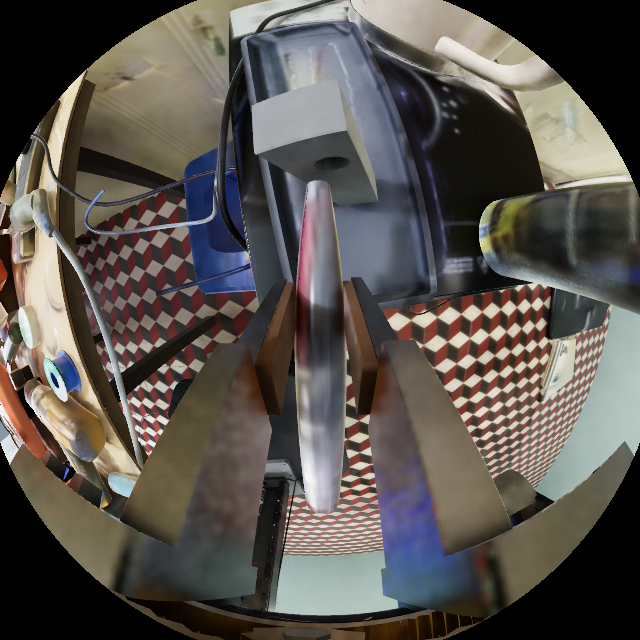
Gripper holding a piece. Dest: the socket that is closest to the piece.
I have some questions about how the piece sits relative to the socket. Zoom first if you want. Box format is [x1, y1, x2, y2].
[220, 130, 400, 310]
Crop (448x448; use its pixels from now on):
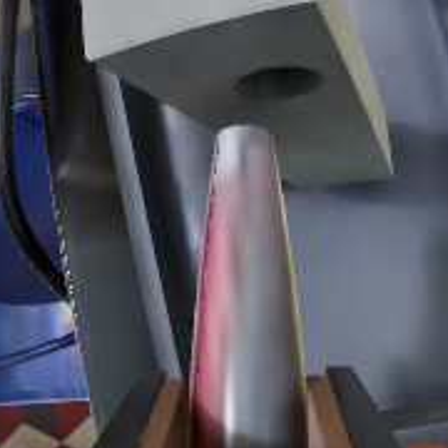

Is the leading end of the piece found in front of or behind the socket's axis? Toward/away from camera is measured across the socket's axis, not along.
behind

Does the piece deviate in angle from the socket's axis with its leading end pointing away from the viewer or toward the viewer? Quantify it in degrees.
away, 5 degrees

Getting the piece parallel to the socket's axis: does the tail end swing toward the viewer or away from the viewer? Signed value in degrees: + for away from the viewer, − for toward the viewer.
5

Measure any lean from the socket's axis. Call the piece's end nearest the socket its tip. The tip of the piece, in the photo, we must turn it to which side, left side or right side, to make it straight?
left

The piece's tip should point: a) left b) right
a
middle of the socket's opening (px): (277, 84)
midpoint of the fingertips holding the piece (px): (247, 422)
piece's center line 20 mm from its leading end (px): (246, 270)
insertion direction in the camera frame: [-0.11, -0.95, -0.28]
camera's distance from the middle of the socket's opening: 8.2 cm
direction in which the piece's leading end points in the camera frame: [-0.01, -0.98, -0.19]
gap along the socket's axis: 4.9 mm
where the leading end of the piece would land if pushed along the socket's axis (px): (240, 104)
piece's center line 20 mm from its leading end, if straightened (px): (260, 270)
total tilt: 7 degrees
